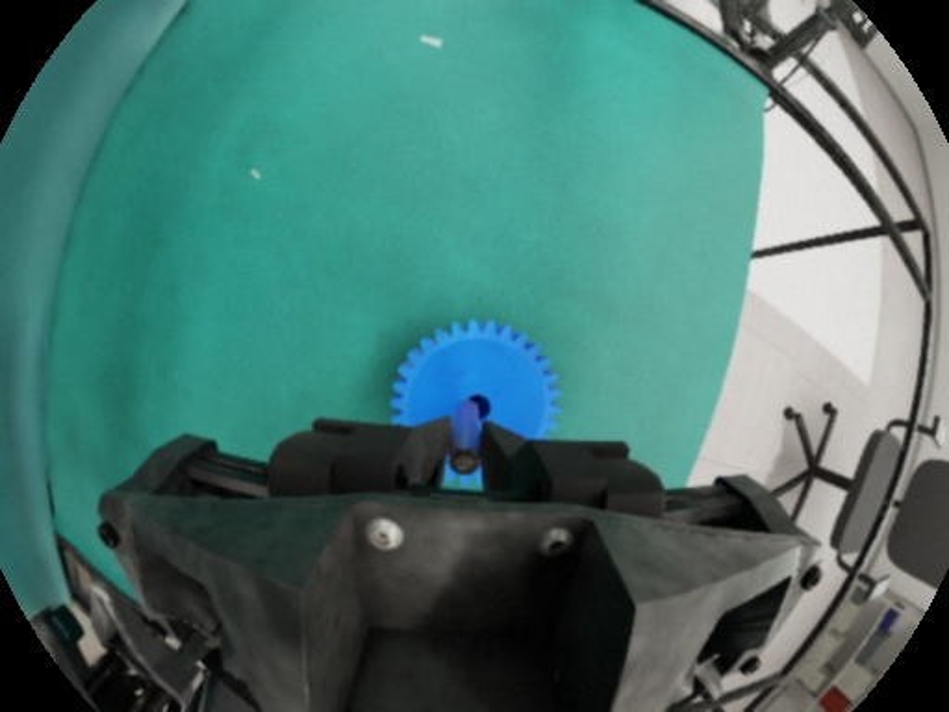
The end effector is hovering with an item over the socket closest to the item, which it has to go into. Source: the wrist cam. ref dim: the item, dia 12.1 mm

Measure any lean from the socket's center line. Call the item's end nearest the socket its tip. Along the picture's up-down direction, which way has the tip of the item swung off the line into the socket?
Upward
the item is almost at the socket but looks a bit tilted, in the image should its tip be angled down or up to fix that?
its tip should be angled down.
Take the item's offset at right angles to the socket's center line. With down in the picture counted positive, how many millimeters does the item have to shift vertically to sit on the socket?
2.2 mm
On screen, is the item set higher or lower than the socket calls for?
higher
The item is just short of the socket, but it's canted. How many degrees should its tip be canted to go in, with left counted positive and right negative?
+4°
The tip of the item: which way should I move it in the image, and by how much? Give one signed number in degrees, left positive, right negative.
4°
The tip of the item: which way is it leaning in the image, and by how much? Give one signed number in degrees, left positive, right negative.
-4°
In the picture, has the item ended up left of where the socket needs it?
Yes
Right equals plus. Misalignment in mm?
-6.5 mm
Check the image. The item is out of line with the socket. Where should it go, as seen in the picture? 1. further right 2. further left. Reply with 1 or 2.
1
